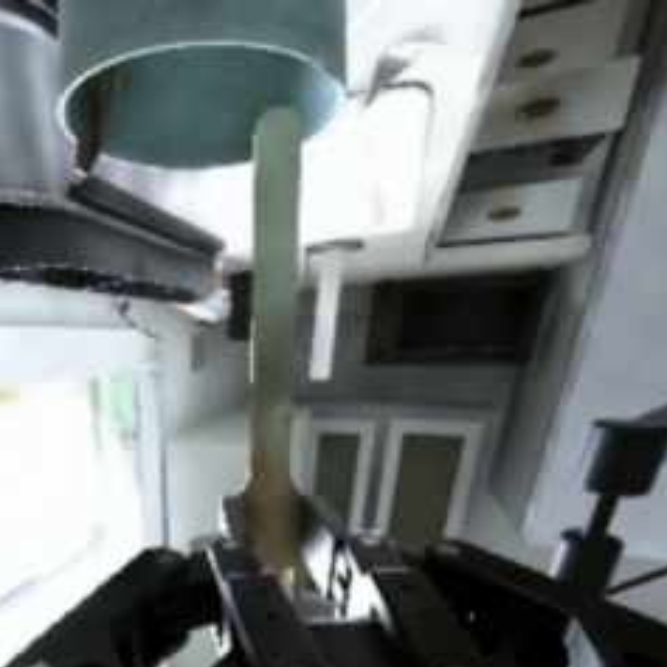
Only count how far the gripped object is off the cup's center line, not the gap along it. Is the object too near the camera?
Yes
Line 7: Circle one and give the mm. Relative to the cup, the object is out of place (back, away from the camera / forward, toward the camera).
Forward, toward the camera, 10.8 mm
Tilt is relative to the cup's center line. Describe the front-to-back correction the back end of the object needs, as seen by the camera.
Leaning away from the camera
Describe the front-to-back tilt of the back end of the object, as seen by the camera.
Leaning toward the camera
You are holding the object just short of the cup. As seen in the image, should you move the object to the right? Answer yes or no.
No
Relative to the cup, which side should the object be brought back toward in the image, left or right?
Left
